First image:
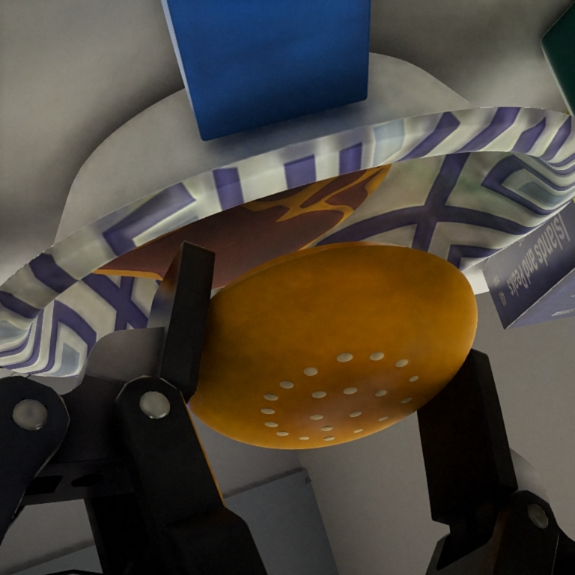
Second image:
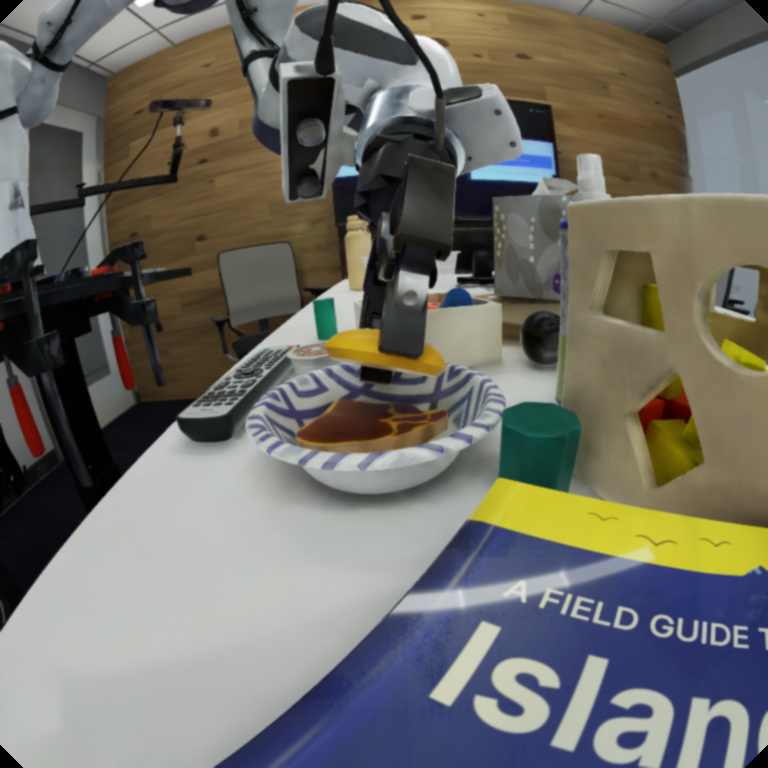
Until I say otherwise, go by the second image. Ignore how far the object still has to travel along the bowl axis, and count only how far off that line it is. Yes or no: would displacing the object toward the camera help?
Yes
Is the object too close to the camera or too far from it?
Too far
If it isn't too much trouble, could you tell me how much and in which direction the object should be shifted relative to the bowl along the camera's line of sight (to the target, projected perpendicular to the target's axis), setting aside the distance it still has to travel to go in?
4 mm toward the camera
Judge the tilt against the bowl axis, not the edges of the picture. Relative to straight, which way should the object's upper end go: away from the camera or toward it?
Its upper end should go toward the camera.
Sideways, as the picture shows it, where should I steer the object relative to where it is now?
Further left
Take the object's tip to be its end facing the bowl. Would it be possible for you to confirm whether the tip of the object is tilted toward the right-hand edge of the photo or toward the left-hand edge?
It is tilted toward the left-hand edge.
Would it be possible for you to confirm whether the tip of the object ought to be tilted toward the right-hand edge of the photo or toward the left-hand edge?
It ought to be tilted toward the right-hand edge.
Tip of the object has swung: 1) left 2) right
1
